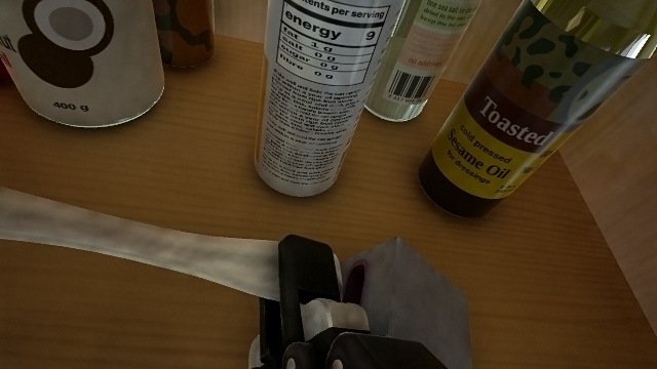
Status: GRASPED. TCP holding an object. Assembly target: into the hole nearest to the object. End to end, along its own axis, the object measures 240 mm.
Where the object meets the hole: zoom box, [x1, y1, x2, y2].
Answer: [100, 89, 380, 369]
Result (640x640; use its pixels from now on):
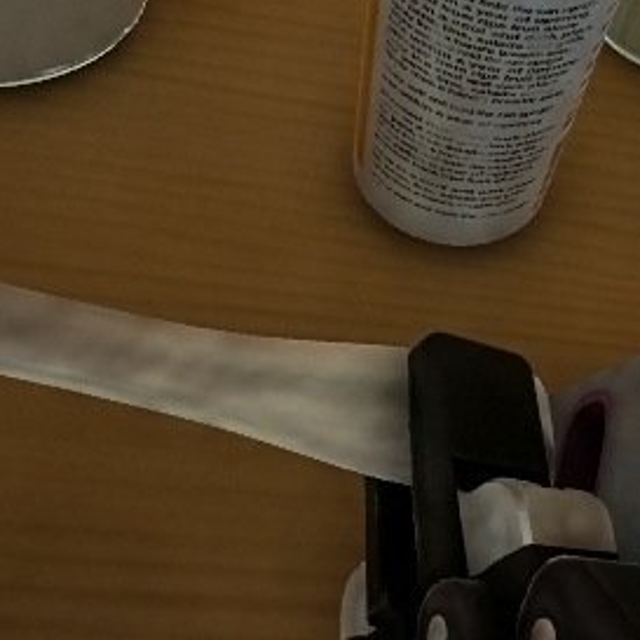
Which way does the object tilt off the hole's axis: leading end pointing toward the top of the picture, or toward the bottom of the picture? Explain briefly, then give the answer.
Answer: Leading end at x=541, y=436
50 mm back along its center line: x=264, y=395
If it were straight, that would be at x=309, y=268
The difference has a component of 125.4 px toward the bottom of the picture
At about 7.12 px/mm, that's 125.4 / 7.12 = 17.6 mm
Its back end leans asin(17.6 / 50) = 21° that way, so its leading end points toward the top of the picture
Answer: up
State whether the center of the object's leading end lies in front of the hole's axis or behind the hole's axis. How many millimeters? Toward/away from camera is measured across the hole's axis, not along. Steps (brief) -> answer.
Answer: Leading end at x=541, y=436, hole at x=580, y=459
Gap along the axis ≈ 5.6 mm
Pushed straight in, it lands at x=563, y=453
Its miss has a component of 17.6 px away from the viewer
Scale that way ≈ 3.27 px/mm
Offset = 17.6 / 3.27 = 5.4 mm
Answer: behind, 5.4 mm
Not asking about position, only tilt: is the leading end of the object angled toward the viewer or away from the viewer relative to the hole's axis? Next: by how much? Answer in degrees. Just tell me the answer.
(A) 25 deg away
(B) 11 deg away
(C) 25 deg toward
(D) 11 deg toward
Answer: B
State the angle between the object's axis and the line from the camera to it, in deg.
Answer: 51 deg
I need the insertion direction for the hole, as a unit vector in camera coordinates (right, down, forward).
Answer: [0.71, 0.61, 0.36]
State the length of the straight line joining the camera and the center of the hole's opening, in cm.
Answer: 14.7 cm
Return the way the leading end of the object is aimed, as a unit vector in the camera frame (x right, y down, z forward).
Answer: [0.78, 0.26, 0.56]
